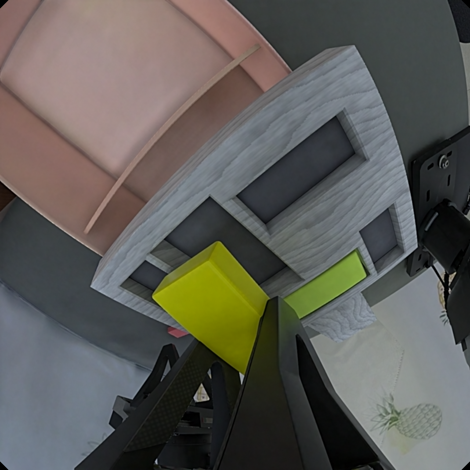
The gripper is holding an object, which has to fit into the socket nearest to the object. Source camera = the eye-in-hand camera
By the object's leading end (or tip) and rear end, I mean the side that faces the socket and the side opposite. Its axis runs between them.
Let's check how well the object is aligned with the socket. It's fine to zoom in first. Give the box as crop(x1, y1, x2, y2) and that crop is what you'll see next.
crop(90, 130, 360, 400)
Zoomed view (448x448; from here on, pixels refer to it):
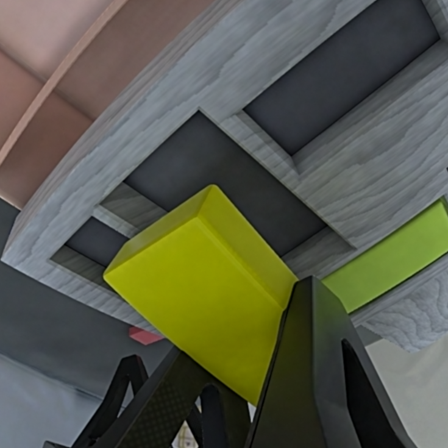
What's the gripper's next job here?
Swing the object's rear end 17 degrees right and 15 degrees away from the camera, pivoting on its leading end. Shift the object 2 mm right and 10 mm towards the camera. Then slide it straight in.
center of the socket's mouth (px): (242, 233)
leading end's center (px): (250, 303)
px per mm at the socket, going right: 4.2
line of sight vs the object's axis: 46 degrees
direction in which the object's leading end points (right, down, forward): [0.17, -0.42, 0.89]
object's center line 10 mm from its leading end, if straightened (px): (257, 340)
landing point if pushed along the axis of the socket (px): (241, 259)
